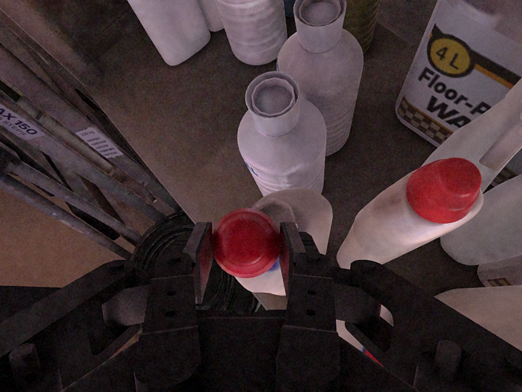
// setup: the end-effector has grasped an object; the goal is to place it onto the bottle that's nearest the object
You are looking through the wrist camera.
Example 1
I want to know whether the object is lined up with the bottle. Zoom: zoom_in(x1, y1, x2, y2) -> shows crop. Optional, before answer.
zoom_in(150, 150, 330, 330)
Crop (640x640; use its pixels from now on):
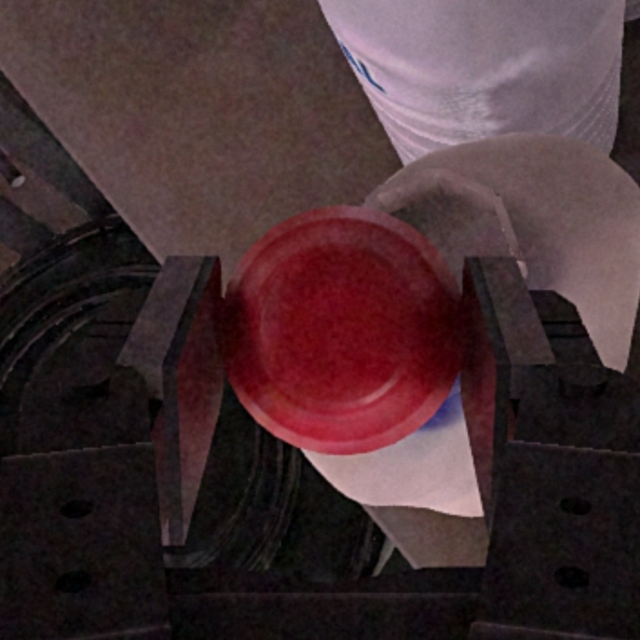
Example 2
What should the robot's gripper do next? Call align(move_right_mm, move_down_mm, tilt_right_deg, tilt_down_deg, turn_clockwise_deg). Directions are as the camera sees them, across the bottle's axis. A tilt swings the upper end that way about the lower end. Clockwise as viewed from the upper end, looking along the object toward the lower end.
align(10.7, -13.5, -10, -9, 0)
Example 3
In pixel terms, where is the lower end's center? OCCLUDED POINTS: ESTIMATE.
(343, 328)
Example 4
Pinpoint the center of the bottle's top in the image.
(429, 253)
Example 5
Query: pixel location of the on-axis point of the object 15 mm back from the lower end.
(339, 328)
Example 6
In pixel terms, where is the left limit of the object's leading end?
(219, 331)
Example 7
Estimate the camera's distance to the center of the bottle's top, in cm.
18.1 cm
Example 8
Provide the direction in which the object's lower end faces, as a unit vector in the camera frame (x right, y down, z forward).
[-0.01, 0.14, 0.99]
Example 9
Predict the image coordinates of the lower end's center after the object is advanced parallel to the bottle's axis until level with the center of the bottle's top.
(360, 341)
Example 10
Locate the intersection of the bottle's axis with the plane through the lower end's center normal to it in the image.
(416, 233)
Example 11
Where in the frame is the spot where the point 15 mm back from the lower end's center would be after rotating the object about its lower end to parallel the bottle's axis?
(319, 310)
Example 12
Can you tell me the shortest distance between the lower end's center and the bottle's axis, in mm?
17.2 mm
